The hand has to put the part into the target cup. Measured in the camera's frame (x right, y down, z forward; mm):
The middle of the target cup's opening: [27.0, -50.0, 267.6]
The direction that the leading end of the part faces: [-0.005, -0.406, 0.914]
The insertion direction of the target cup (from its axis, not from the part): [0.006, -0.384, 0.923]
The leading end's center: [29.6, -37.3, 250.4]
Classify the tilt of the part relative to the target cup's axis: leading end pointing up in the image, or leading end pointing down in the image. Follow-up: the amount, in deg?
1 deg up
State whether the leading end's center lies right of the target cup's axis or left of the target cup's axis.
right
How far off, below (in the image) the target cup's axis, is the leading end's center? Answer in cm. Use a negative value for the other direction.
0.51
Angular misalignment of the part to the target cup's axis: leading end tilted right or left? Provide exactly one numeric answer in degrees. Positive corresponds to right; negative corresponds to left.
-1
